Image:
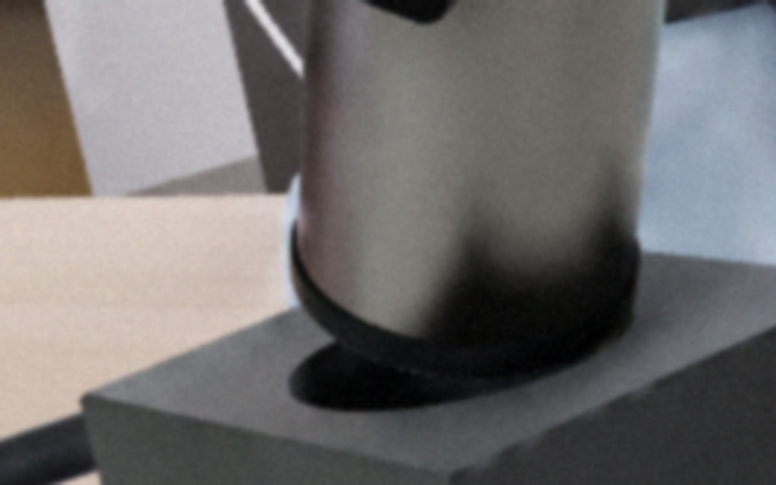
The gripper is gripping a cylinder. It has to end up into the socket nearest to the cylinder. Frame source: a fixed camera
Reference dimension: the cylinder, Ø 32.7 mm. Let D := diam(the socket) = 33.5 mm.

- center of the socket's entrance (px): (458,348)
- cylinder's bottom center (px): (462,273)
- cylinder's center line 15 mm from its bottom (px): (473,139)
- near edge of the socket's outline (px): (468,399)
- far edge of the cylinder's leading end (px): (457,173)
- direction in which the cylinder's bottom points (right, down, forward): [0.01, 0.74, 0.67]
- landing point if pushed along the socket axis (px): (478,348)

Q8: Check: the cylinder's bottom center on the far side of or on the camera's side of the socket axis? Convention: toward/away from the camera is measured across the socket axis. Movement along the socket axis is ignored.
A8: camera's side

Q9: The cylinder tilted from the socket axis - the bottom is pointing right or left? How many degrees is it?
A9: 13° left

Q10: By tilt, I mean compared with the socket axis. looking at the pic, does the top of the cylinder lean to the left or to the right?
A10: right

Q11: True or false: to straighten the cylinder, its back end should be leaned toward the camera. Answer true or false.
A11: false

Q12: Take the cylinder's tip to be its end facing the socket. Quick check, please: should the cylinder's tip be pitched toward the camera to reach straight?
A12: Yes
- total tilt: 26°
